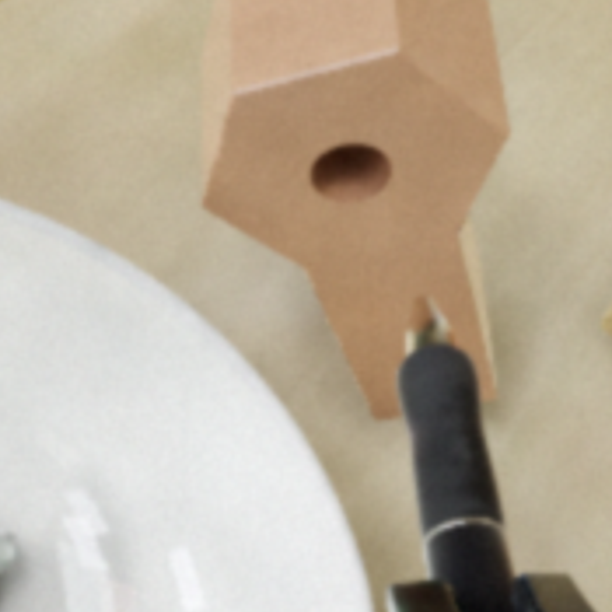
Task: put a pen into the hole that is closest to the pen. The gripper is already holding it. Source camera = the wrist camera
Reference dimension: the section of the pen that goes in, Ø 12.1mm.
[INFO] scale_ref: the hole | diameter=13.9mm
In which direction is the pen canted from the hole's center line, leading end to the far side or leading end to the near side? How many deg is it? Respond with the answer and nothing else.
far side, 7°
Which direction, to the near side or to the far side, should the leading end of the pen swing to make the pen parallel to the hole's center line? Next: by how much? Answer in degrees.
near side, 7°
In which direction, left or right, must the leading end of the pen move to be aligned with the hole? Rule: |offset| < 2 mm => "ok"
left
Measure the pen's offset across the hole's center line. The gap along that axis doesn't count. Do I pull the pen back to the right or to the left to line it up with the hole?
left
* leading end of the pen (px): (422, 300)
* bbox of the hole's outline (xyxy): [310, 143, 391, 202]
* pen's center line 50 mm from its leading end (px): (469, 565)
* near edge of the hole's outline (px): (347, 144)
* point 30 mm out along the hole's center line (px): (361, 312)
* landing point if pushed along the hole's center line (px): (407, 157)
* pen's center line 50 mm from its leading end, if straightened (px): (453, 588)
